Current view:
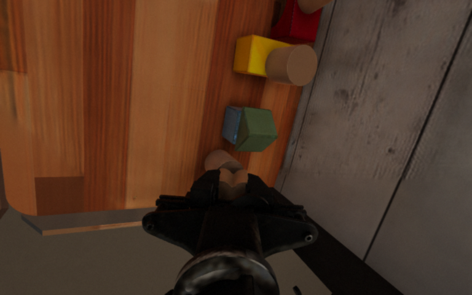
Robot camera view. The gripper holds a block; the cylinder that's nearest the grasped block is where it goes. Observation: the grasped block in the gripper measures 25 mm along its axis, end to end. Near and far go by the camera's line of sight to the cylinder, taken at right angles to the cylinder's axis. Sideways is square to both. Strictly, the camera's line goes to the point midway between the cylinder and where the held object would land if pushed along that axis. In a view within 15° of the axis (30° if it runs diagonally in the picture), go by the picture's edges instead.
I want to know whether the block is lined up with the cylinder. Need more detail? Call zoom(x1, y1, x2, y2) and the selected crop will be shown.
zoom(190, 120, 290, 220)
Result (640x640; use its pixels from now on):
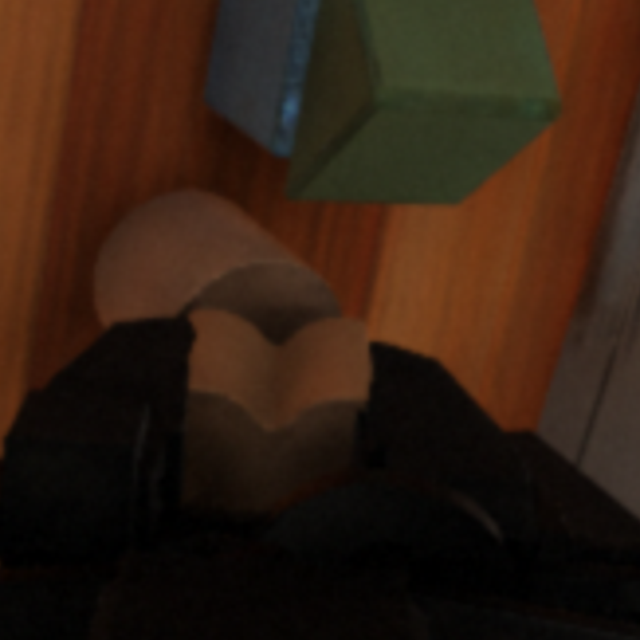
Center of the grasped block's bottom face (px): (272,394)
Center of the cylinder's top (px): (254,353)
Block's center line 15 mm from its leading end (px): (270,445)
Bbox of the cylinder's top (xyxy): [159, 260, 344, 443]
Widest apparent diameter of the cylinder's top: 204 px
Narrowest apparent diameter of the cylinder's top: 164 px
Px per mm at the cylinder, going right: 7.1
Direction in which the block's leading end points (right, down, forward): [0.00, -0.29, 0.96]
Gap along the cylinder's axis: 8 mm
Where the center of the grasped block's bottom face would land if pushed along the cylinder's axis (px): (250,370)
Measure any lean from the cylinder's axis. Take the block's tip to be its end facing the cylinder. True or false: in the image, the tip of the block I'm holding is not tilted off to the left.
True
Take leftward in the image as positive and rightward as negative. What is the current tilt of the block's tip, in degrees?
-18°
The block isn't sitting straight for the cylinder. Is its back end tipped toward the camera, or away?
Toward
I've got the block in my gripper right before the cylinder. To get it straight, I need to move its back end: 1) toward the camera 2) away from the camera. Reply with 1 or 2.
2
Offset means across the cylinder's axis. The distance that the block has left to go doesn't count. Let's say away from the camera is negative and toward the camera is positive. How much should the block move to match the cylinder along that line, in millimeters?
+2 mm
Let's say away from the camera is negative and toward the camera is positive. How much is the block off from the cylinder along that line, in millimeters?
-2 mm
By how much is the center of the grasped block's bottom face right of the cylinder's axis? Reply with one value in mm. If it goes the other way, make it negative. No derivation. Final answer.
-2
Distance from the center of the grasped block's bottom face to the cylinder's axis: 3 mm
